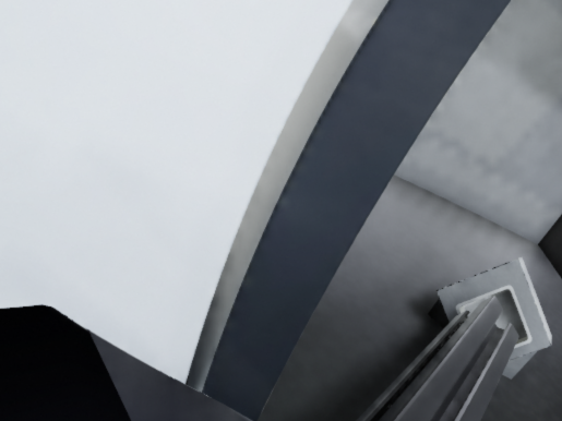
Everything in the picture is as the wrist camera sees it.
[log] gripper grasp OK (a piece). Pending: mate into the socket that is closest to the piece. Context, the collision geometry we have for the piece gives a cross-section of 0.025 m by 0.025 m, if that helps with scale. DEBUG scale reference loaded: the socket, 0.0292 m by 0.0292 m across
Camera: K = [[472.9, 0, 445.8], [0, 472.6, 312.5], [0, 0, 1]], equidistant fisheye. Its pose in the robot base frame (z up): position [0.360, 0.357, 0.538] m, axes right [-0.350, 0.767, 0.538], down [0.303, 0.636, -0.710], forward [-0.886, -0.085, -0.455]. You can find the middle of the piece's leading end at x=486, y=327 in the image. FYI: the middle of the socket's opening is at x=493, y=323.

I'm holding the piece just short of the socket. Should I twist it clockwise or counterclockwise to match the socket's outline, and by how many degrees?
Clockwise, 9 degrees.
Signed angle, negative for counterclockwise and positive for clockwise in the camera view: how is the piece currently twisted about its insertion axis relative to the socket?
-9°
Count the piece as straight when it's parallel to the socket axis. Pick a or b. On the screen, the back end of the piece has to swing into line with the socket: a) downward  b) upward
b
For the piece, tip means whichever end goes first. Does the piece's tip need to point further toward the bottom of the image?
Yes
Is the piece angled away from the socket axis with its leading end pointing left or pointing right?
Right
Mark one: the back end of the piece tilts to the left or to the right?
left
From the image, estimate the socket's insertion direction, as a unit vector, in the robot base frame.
[-0.97, 0.00, -0.22]
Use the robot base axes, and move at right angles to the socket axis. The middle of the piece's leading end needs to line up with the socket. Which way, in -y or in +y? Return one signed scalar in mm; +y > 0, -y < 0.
2
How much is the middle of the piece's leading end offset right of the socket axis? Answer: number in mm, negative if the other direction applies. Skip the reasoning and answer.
-2
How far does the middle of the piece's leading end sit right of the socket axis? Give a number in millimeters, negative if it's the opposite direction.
-2
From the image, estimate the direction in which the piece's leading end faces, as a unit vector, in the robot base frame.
[-1.00, -0.03, -0.07]
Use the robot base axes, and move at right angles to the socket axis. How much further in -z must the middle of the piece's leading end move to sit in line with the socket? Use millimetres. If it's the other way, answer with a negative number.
-1
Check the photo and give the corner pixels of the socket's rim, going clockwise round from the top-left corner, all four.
x=458, y=307, x=509, y=288, x=529, y=339, x=478, y=357
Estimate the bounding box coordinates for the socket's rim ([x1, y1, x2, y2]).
[458, 288, 529, 357]
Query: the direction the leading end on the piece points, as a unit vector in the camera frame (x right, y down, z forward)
[0.29, -0.28, 0.92]
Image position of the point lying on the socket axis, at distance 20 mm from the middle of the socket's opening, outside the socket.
x=488, y=329
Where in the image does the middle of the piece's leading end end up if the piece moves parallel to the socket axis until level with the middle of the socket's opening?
x=490, y=322
